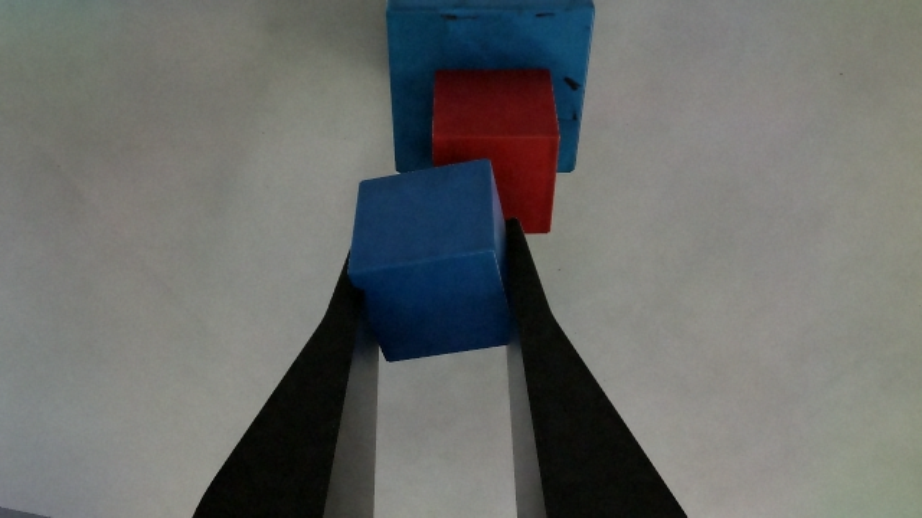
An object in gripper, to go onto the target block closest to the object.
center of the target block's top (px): (494, 188)
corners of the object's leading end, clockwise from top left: (357, 179), (489, 156), (512, 251), (393, 270)
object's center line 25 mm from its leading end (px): (437, 297)
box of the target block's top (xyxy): [431, 135, 561, 236]
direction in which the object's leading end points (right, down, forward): [-0.01, -0.70, 0.72]
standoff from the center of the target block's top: 8.3 mm
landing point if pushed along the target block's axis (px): (438, 194)
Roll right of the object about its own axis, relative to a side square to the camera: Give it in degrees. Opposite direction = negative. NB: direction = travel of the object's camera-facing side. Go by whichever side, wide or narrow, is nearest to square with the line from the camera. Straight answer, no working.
-14
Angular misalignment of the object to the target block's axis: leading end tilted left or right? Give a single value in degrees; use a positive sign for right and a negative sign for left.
0
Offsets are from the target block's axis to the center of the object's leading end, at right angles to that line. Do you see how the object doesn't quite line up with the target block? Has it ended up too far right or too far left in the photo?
It's ended up too far left.
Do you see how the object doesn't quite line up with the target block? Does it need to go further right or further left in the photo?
It needs to go further right.
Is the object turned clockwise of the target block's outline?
No.
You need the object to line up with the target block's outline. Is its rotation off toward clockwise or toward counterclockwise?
It's off toward counterclockwise.
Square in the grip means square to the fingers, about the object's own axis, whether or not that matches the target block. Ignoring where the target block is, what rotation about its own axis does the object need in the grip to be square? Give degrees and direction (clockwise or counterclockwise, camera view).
11° clockwise
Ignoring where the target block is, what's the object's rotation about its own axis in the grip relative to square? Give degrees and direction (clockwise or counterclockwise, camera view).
11° counterclockwise
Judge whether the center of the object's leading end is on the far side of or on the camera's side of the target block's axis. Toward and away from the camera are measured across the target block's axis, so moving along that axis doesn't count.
far side
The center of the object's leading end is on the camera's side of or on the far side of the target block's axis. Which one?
far side
